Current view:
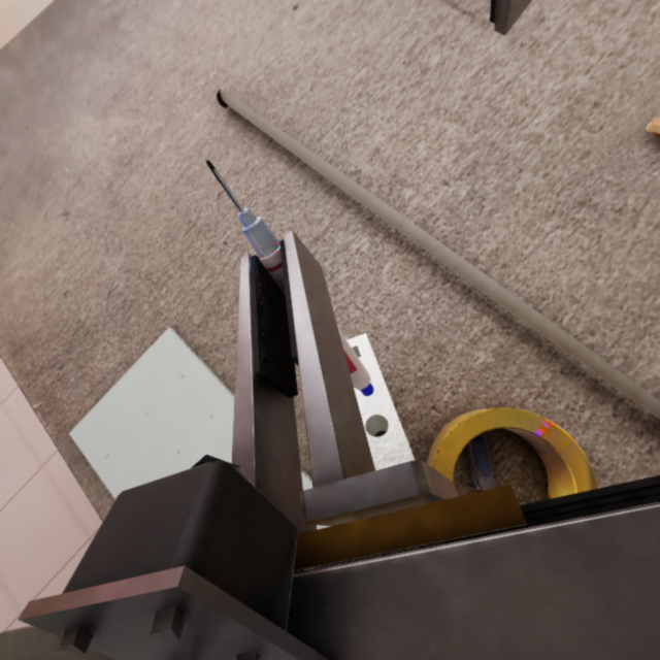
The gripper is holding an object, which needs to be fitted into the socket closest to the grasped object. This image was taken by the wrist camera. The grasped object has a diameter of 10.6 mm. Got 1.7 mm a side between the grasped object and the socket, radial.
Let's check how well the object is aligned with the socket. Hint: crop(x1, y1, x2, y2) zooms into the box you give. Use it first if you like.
crop(330, 350, 440, 460)
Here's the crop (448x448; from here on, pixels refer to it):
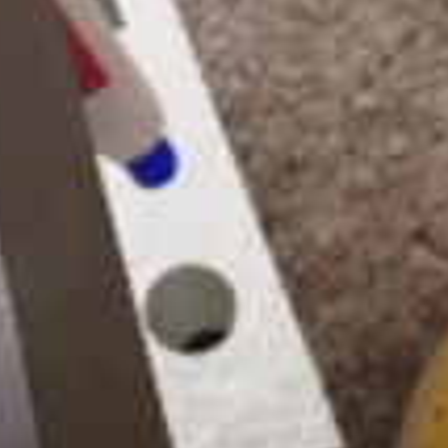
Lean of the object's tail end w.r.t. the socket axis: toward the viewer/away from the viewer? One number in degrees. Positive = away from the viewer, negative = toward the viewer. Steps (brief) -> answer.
If it were straight, the object would be seen about 28° from end-on
It's seen about 45° from end-on
Its tail end leans 45 - 28 = 17° away from the viewer, so its leading end points toward the viewer
=> 17
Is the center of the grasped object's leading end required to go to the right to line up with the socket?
no
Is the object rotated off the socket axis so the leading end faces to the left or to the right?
right
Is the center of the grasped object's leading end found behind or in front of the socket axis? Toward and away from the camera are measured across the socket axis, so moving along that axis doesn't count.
behind
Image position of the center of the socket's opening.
(190, 308)
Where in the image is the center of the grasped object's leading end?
(157, 171)
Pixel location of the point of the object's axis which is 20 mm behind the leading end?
(89, 73)
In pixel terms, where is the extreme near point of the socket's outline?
(207, 352)
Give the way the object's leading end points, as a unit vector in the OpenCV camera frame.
[0.47, 0.68, 0.56]
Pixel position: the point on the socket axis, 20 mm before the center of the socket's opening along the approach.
(168, 254)
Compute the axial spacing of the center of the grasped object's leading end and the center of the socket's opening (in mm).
40.1 mm
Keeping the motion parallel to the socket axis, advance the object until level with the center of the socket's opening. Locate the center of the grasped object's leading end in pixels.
(203, 292)
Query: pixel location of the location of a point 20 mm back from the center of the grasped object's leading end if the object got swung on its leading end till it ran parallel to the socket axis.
(129, 94)
